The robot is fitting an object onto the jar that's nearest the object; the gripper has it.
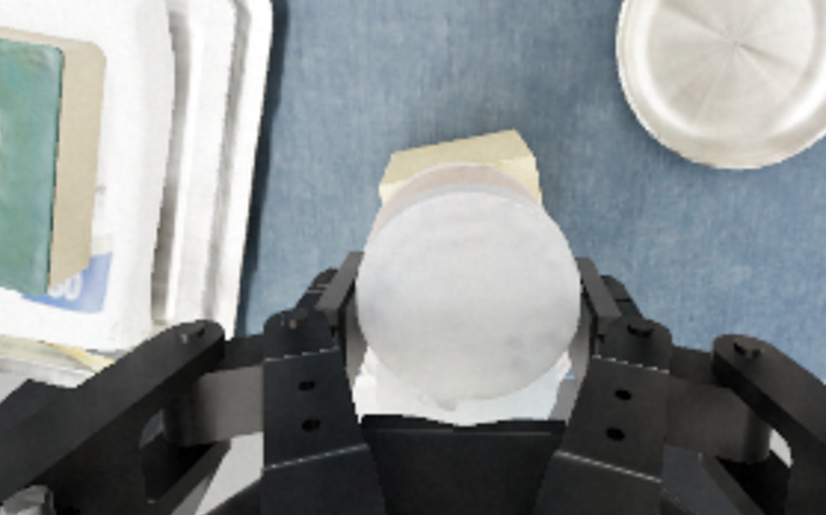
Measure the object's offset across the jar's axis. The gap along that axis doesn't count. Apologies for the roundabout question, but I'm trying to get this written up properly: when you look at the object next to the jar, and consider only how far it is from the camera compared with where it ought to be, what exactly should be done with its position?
Move it farther from the camera
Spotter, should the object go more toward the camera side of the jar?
No
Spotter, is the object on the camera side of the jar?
Yes
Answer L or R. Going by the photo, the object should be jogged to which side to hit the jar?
L
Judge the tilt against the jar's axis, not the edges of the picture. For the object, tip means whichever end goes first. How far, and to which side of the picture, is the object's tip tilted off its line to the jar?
3° to the right
